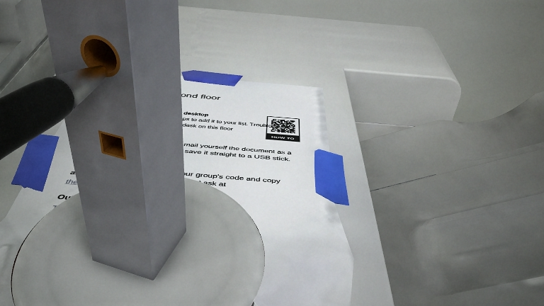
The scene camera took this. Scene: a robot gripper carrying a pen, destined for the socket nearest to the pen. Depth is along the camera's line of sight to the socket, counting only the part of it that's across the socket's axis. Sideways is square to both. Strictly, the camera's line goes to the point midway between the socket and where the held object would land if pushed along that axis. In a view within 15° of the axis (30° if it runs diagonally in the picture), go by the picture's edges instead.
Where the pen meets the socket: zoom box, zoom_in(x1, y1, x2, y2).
zoom_in(20, 10, 150, 140)
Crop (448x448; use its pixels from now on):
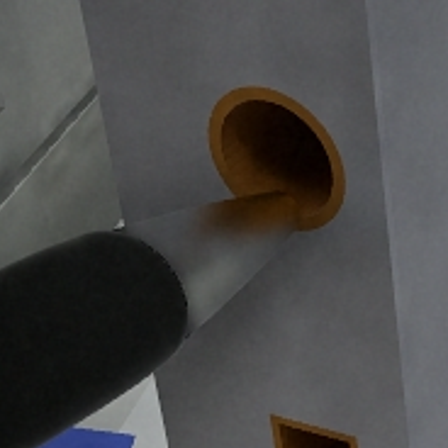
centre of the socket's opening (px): [276, 160]
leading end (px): [281, 211]
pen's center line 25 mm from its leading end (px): [62, 333]
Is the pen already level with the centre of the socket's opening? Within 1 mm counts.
yes
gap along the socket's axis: 0.3 mm
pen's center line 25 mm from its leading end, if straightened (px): [69, 371]
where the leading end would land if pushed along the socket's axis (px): [283, 210]
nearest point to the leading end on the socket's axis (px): [274, 161]
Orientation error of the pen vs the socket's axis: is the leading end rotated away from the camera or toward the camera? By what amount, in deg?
away, 4 degrees
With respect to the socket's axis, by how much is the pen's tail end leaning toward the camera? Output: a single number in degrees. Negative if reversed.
4
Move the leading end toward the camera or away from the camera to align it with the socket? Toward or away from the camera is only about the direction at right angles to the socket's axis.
toward
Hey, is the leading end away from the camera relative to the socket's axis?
yes
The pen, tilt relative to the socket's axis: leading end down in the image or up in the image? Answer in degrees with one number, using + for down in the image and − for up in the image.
5
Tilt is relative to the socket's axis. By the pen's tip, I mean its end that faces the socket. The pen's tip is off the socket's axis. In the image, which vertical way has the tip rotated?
Down
